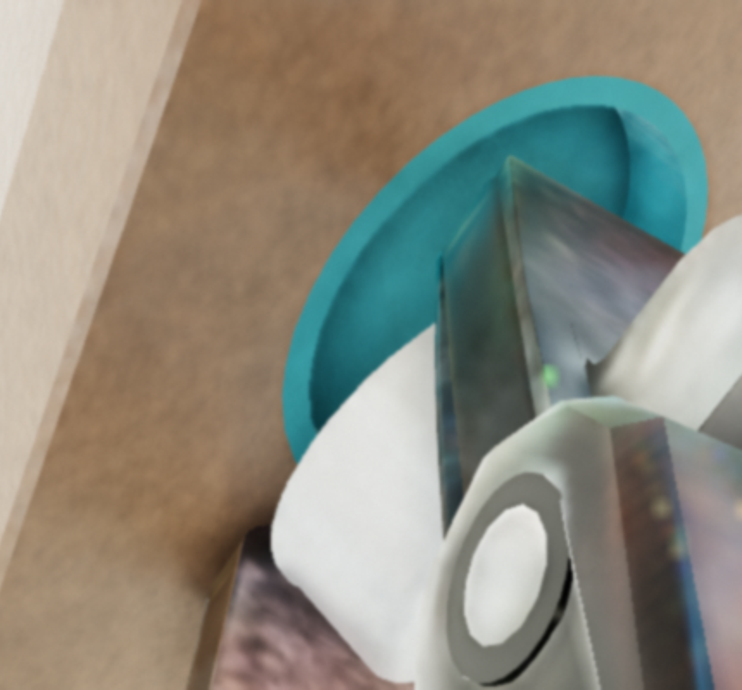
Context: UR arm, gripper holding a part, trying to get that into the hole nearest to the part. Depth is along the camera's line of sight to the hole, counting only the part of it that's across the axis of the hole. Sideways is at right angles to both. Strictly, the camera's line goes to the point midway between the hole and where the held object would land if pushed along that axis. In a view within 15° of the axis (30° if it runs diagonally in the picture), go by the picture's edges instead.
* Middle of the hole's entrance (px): (508, 315)
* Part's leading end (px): (438, 435)
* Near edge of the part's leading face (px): (365, 375)
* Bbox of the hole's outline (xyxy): [309, 105, 686, 494]
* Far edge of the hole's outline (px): (585, 407)
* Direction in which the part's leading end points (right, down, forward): [-0.61, -0.66, 0.44]
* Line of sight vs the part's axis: 67.2°
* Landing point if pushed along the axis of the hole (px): (403, 396)
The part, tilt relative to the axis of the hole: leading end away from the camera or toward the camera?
Toward
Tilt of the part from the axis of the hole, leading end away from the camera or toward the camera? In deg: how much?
11.5° toward
